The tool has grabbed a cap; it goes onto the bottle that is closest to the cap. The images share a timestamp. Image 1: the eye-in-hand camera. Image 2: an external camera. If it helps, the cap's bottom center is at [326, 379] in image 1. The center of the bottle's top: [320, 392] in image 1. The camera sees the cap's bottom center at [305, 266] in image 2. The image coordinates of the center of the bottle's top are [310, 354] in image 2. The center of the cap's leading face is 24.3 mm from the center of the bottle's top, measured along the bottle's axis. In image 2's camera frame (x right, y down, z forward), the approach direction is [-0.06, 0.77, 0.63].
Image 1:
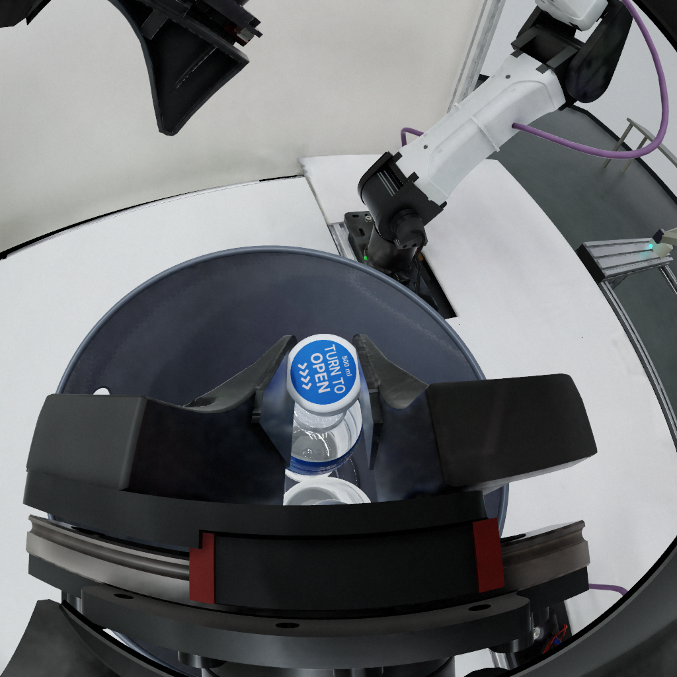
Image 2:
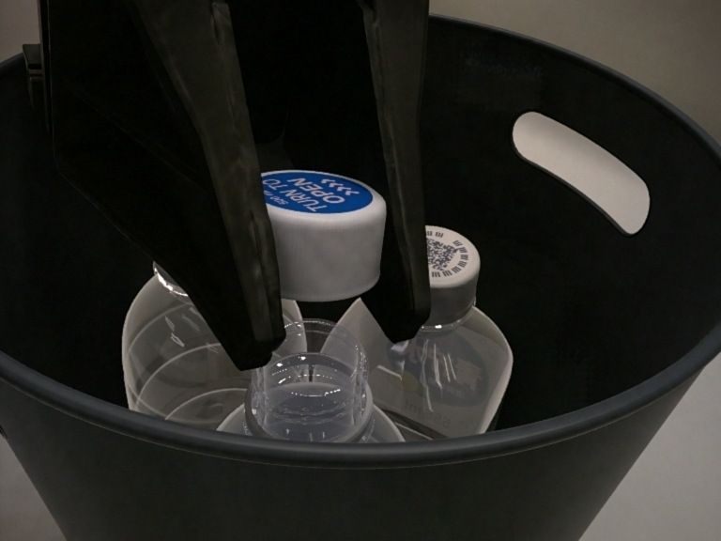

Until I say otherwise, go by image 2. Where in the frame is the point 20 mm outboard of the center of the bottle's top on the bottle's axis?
[312, 288]
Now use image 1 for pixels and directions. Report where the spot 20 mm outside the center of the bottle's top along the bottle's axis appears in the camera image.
[323, 377]
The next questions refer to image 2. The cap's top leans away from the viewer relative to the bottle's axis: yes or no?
yes
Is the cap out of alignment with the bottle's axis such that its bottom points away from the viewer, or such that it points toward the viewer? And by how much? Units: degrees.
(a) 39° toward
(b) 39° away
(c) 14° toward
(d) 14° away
c
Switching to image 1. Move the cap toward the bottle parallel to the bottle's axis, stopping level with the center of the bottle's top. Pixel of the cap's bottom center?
[321, 397]
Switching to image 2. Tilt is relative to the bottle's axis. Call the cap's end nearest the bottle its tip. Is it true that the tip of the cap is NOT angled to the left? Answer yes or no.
no
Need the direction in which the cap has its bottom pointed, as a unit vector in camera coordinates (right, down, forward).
[-0.11, 0.90, 0.43]
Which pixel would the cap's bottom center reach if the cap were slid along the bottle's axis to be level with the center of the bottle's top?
[304, 348]
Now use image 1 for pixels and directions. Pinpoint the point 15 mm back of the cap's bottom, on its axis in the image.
[323, 372]
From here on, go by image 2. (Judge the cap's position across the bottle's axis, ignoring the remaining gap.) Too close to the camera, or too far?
Too far.
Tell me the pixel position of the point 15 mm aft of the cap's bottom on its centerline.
[311, 198]
